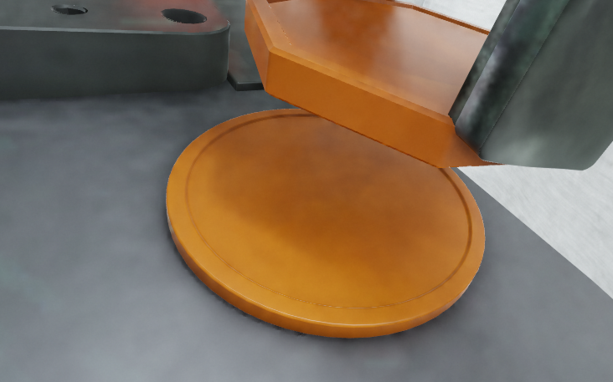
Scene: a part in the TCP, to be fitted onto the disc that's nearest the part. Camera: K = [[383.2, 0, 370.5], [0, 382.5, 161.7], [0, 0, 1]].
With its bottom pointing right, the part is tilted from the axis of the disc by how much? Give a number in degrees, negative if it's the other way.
1

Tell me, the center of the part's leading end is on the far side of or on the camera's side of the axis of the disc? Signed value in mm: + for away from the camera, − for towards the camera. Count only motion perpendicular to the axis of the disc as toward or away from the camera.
9.3

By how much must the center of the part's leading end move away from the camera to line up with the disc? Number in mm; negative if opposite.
-9.3

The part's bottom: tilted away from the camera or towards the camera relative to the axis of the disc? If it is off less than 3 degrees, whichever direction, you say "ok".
ok

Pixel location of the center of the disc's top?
(338, 183)

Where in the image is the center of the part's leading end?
(414, 73)

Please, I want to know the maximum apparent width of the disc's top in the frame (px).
325 px

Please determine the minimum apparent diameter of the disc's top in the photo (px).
211 px

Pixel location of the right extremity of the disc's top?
(485, 227)

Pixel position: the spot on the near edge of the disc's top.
(288, 317)

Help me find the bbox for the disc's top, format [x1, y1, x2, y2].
[166, 107, 485, 326]

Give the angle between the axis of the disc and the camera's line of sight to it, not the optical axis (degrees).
52 degrees

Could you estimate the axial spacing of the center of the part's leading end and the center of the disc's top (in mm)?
25.2 mm

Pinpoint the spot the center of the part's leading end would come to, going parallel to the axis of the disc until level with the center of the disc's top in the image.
(382, 171)

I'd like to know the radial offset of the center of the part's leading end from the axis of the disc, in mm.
12.7 mm
